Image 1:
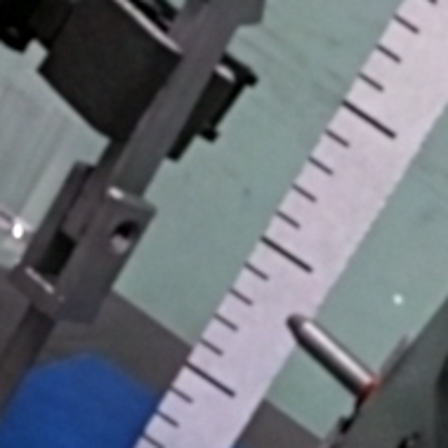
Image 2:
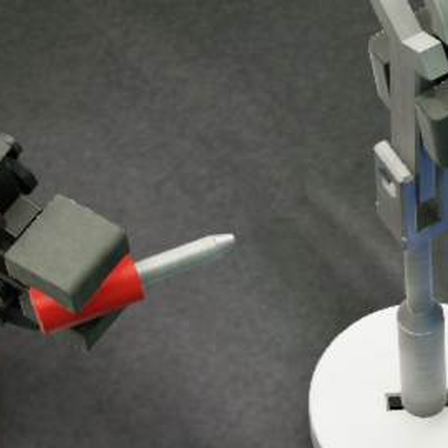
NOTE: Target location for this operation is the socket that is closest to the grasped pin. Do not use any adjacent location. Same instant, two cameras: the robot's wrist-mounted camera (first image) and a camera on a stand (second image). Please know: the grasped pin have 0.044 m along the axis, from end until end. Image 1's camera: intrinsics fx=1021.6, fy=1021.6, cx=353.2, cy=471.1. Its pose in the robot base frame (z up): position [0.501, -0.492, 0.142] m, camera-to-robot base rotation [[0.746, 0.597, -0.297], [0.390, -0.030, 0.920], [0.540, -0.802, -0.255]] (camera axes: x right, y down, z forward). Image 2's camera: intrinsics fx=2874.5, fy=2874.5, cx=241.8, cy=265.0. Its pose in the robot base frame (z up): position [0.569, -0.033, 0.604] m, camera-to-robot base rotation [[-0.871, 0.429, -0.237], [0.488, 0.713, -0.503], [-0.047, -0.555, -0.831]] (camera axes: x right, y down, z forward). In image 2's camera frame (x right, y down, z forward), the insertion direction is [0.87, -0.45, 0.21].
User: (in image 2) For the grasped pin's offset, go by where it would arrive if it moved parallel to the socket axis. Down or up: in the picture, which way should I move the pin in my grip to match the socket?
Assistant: down
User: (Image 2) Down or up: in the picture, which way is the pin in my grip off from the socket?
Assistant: up
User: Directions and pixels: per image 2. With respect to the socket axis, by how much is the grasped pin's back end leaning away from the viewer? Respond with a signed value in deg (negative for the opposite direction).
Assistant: 6
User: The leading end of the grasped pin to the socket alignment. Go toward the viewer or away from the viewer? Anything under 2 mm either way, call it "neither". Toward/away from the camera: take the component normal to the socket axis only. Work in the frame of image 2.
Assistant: away
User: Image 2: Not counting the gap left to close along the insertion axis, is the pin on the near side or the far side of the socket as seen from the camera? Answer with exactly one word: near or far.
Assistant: near
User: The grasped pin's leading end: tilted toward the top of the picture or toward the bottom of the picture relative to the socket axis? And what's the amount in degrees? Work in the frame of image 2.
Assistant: down, 7°
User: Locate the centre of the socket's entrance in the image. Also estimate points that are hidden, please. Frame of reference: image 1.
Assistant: [123, 235]
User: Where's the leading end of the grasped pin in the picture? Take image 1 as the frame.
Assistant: [290, 318]
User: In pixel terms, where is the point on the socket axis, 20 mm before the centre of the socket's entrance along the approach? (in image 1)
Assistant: [199, 299]
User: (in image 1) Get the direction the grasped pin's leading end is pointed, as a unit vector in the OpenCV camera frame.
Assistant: [-0.65, -0.63, 0.42]
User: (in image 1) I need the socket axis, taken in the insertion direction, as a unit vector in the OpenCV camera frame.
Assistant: [-0.73, -0.62, 0.29]
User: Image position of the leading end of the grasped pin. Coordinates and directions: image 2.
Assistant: [234, 239]
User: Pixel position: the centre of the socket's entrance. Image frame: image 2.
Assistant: [388, 182]
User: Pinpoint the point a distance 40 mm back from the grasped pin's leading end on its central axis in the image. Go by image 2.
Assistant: [53, 305]
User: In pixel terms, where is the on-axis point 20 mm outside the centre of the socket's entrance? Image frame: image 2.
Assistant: [306, 223]
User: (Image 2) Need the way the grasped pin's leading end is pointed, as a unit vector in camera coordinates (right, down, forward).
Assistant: [0.93, -0.34, 0.12]
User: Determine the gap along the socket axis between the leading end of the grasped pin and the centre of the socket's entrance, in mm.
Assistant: 37 mm
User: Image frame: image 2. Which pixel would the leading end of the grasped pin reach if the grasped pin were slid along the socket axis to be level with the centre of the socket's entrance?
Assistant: [387, 161]
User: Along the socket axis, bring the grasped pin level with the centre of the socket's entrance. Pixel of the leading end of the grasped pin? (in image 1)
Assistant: [144, 200]
